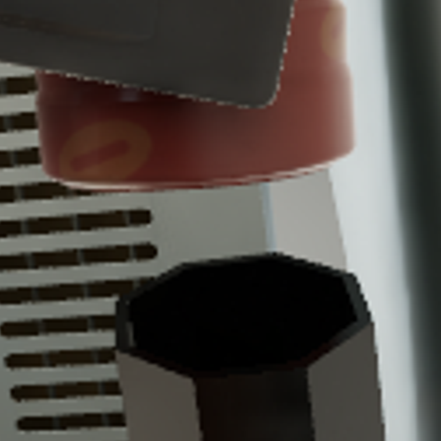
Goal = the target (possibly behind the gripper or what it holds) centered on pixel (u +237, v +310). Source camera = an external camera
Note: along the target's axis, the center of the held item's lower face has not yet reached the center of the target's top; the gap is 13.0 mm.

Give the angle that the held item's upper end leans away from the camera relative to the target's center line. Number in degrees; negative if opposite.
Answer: 16
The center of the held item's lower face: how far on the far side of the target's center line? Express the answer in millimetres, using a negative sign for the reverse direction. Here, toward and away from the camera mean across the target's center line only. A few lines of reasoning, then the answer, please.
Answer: Lower end at (198, 172), target at (237, 310)
Gap along the axis ≈ 13.0 mm
Pushed straight on, it lands at (213, 287)
Its miss has a component of 25.5 px away from the camera
Scale that way ≈ 4.5 px/mm
Offset = 25.5 / 4.5 = 5.7 mm
=> 5.7
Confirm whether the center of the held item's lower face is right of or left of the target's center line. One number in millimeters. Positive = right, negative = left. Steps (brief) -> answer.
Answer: Lower end at (198, 172), target at (237, 310)
Gap along the axis ≈ 13.0 mm
Pushed straight on, it lands at (213, 287)
Its miss has a component of 21.3 px left
Scale that way ≈ 9.82 px/mm
Offset = 21.3 / 9.82 = 2.2 mm
=> -2.2
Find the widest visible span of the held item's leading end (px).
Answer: 313 px
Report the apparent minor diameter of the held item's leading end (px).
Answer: 35 px
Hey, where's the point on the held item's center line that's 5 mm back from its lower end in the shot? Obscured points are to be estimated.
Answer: (193, 124)
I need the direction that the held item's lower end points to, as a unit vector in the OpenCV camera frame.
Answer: [0.09, 1.00, 0.00]
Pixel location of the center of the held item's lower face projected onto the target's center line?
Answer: (222, 191)
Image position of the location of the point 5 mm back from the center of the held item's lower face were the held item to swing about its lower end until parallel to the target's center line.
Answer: (191, 127)
